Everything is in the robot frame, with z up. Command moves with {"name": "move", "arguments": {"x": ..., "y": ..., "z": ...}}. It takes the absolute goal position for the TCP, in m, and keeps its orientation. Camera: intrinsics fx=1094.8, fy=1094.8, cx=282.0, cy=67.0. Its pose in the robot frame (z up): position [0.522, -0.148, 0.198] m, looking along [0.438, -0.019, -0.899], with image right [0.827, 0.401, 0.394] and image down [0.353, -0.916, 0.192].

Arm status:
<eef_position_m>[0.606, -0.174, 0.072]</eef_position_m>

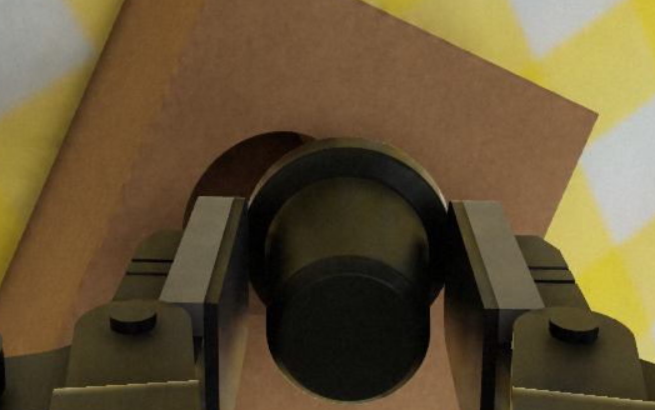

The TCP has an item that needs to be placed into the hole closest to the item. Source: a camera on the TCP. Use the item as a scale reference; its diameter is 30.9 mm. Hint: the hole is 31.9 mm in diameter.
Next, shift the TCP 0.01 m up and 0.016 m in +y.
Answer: {"name": "move", "arguments": {"x": 0.606, "y": -0.158, "z": 0.082}}
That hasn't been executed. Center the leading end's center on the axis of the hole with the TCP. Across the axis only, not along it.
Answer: {"name": "move", "arguments": {"x": 0.604, "y": -0.180, "z": 0.072}}
